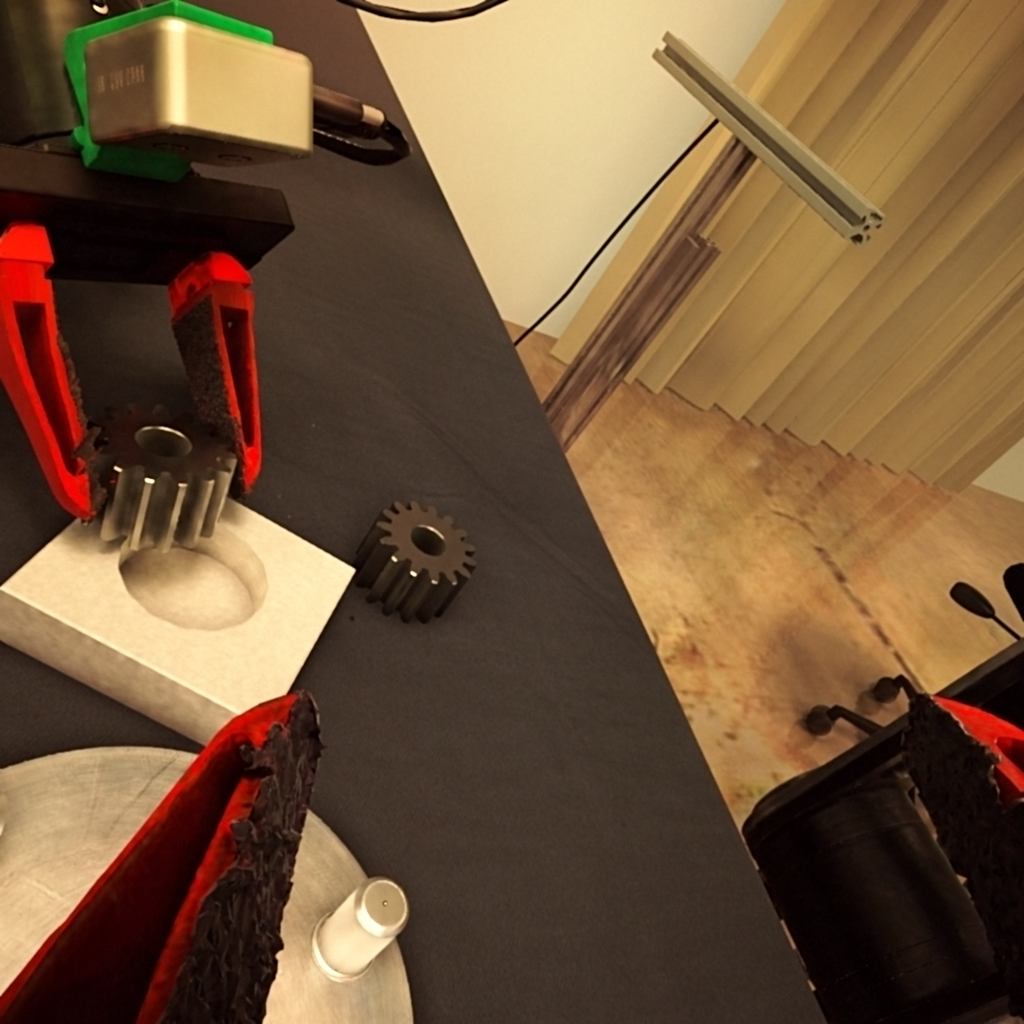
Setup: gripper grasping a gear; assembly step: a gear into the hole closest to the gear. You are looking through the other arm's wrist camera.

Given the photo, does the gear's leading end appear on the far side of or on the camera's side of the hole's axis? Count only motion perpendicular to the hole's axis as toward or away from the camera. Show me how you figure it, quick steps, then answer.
Bottom at (147, 509), hole at (196, 571)
Gap along the axis ≈ 5.7 mm
Pushed straight in, it lands at (142, 521)
Its miss has a component of 29.6 px away from the camera
Scale that way ≈ 2.35 px/mm
Offset = 29.6 / 2.35 = 12.6 mm
So: Far side

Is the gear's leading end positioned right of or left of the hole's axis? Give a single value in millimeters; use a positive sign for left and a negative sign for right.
20.2

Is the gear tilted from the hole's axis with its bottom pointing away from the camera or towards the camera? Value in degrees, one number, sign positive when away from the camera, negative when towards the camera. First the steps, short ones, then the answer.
Bottom at (147, 509)
20 mm back along its center line: (160, 456)
If it were straight, that would be at (165, 463)
The difference has a component of 5.8 px away from the camera
At about 2.23 px/mm, that's 5.8 / 2.23 = 2.6 mm
Its tail end leans asin(2.6 / 20) = 7° that way, so its bottom points towards the camera
So: -7

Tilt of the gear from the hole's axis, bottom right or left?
Right
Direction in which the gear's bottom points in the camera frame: [-0.40, 0.78, 0.48]
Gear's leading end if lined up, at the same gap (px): (202, 559)
